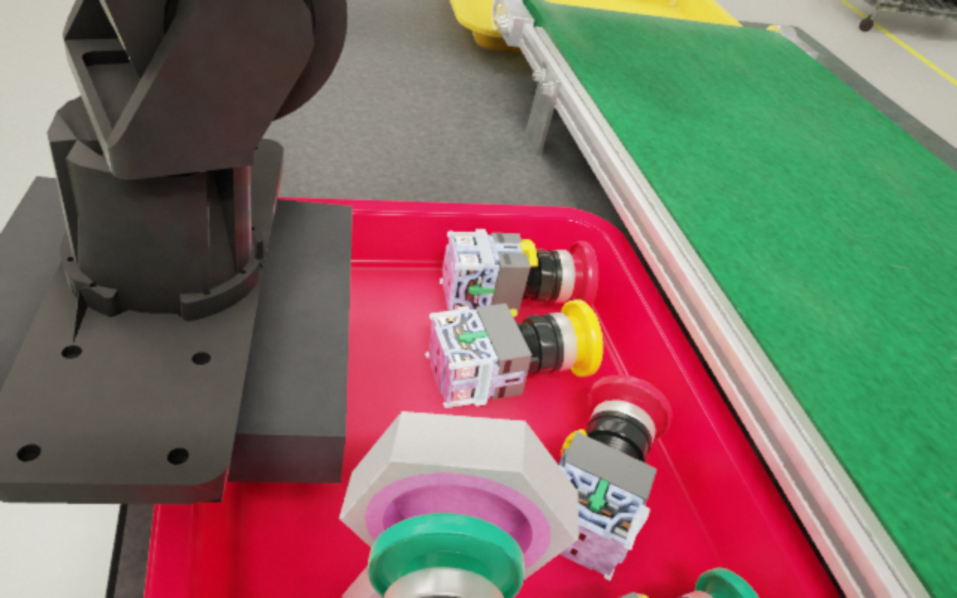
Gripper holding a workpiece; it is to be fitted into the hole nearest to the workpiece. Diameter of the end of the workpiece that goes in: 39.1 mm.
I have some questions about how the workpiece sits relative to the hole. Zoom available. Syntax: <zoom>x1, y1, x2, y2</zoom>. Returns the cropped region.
<zoom>230, 258, 570, 598</zoom>
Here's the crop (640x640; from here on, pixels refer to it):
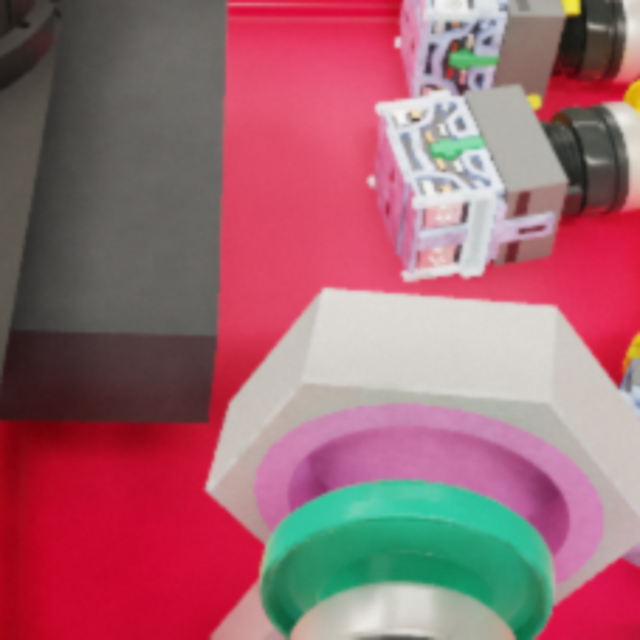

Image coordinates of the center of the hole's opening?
(427, 512)

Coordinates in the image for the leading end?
(409, 548)

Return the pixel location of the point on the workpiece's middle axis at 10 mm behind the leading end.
(405, 617)

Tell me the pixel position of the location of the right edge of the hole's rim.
(568, 532)

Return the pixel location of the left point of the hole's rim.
(287, 493)

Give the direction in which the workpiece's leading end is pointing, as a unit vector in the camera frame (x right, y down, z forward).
[0.02, -0.62, 0.79]

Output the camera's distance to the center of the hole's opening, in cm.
20.9 cm

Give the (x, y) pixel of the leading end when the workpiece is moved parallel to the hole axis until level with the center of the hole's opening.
(419, 480)

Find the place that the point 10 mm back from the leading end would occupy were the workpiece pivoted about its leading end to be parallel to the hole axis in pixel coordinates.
(399, 617)

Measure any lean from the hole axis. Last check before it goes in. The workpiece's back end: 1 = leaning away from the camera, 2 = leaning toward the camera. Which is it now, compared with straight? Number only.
2

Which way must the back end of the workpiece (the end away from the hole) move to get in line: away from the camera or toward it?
Away from the camera

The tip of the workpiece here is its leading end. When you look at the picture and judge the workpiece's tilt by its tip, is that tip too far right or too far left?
The tip is too far left.

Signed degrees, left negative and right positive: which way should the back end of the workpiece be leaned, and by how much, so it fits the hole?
-4°

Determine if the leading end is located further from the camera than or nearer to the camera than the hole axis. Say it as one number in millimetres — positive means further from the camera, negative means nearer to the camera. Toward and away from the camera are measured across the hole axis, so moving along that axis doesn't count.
-8

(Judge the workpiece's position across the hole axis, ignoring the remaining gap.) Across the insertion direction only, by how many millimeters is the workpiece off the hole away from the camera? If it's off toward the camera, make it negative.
-8 mm
